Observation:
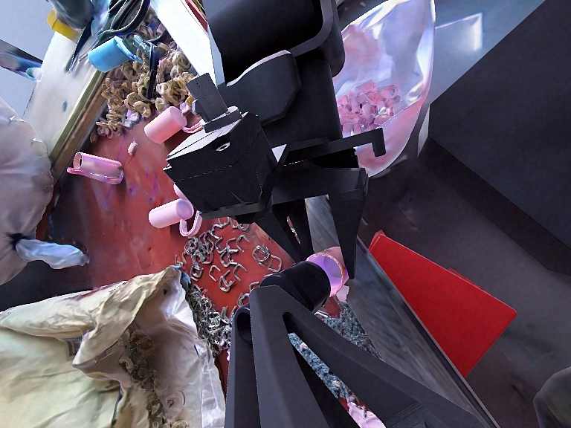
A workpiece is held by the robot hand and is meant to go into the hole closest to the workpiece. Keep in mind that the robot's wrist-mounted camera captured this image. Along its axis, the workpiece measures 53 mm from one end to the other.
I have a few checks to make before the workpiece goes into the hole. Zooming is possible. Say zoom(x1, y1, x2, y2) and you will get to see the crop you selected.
zoom(240, 200, 390, 350)
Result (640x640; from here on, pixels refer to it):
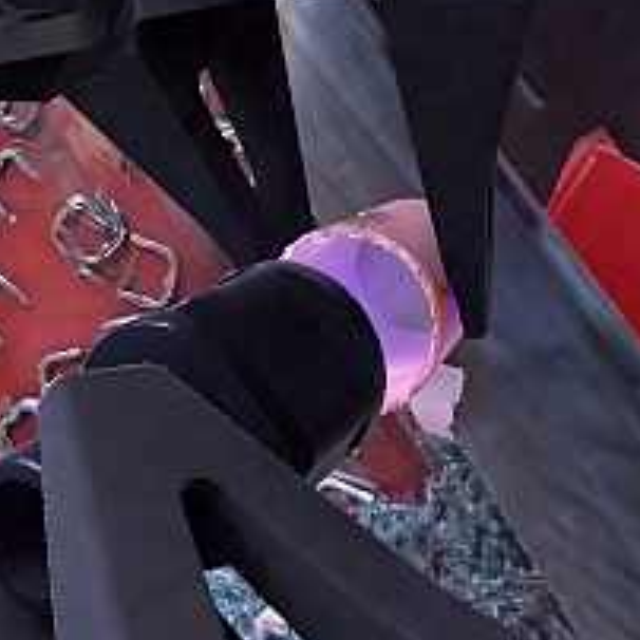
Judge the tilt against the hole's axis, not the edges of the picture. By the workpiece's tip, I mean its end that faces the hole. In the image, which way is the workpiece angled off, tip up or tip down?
Tip up
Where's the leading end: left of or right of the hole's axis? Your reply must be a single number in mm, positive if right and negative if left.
0.4
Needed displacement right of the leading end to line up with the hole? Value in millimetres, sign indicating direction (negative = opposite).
-0.4
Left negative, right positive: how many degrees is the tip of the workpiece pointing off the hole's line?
8°
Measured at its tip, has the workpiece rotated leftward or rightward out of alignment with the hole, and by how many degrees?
Rightward, 8°
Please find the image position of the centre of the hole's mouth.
(348, 320)
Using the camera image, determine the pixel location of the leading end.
(294, 357)
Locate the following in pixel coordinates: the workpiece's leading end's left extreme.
(210, 343)
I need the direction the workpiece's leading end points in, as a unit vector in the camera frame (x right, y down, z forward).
[0.55, -0.03, 0.84]
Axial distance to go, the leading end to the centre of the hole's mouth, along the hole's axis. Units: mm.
28.8 mm
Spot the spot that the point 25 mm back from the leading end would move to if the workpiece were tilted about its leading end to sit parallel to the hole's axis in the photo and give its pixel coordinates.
(223, 410)
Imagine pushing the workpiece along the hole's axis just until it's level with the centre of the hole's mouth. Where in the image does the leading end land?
(350, 317)
